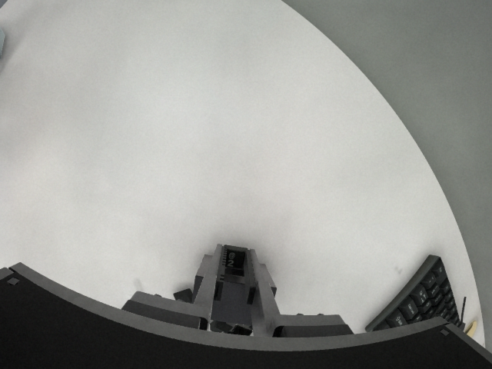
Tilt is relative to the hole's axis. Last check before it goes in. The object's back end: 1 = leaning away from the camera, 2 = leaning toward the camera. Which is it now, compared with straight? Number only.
2
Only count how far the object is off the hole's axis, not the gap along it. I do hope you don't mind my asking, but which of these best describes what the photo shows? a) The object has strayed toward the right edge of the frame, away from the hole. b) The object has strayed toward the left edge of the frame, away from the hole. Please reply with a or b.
b
